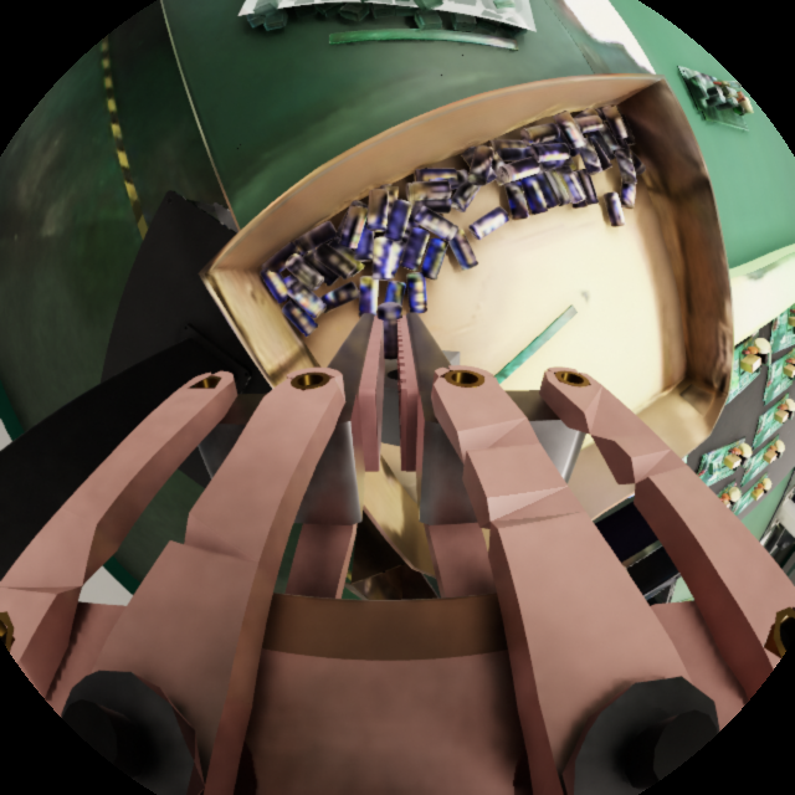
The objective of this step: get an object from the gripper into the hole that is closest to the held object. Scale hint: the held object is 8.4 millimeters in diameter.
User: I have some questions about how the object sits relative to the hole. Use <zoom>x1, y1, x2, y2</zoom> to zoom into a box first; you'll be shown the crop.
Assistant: <zoom>310, 270, 450, 410</zoom>
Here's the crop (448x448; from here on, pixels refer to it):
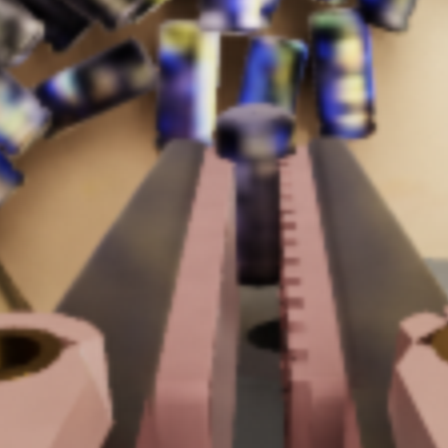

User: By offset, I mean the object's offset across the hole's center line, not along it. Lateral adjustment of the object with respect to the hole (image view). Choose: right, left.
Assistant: Right

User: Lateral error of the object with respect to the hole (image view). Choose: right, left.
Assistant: Left

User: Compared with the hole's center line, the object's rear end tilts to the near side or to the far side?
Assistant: near side

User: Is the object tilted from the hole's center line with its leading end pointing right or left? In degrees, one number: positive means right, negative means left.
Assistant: -2
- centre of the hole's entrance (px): (300, 333)
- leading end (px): (259, 273)
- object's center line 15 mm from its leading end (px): (255, 144)
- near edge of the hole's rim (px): (302, 352)
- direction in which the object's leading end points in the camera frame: [0.02, 0.83, 0.56]
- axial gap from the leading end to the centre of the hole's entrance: 7.1 mm
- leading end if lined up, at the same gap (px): (296, 271)
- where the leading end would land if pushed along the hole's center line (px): (263, 335)
